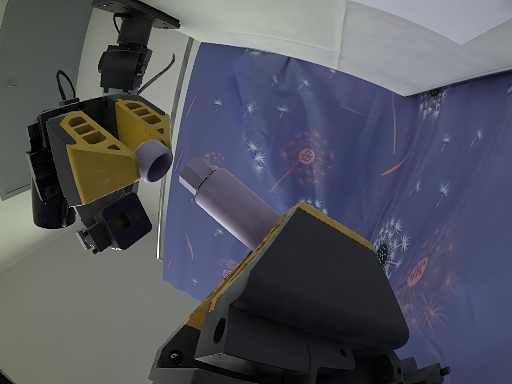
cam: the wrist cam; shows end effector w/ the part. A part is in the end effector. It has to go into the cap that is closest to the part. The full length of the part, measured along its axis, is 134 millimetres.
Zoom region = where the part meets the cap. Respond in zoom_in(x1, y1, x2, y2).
zoom_in(130, 60, 330, 260)
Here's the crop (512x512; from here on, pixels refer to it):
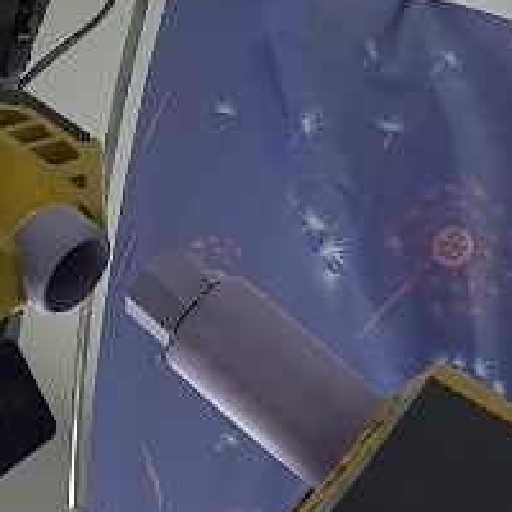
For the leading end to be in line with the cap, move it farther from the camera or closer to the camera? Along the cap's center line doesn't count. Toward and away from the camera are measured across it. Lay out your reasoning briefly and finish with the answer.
Leading end at [154, 277], cap at [77, 275]
Gap along the axis ≈ 15.9 mm
Pushed straight in, it lands at [99, 235]
Its miss has a component of 6.8 px closer to the camera
Scale that way ≈ 2.43 px/mm
Offset = 6.8 / 2.43 = 2.8 mm
Answer: farther
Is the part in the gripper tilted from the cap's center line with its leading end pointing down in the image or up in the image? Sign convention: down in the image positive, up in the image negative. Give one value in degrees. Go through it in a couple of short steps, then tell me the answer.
Leading end at [154, 277]
30 mm back along its center line: [270, 378]
If it were straight, that would be at [276, 368]
The difference has a component of 10.4 px down in the image
At about 5.43 px/mm, that's 10.4 / 5.43 = 1.9 mm
Its rear end leans asin(1.9 / 30) = 4° that way, so its leading end points up in the image
Answer: -4
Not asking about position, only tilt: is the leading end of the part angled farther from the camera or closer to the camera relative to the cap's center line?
closer
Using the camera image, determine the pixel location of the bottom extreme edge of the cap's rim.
[50, 311]
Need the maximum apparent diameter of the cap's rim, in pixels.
88
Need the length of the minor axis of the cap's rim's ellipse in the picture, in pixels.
44
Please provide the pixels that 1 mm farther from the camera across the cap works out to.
2.4
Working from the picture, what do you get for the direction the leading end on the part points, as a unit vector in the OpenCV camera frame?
[-0.77, -0.64, 0.06]
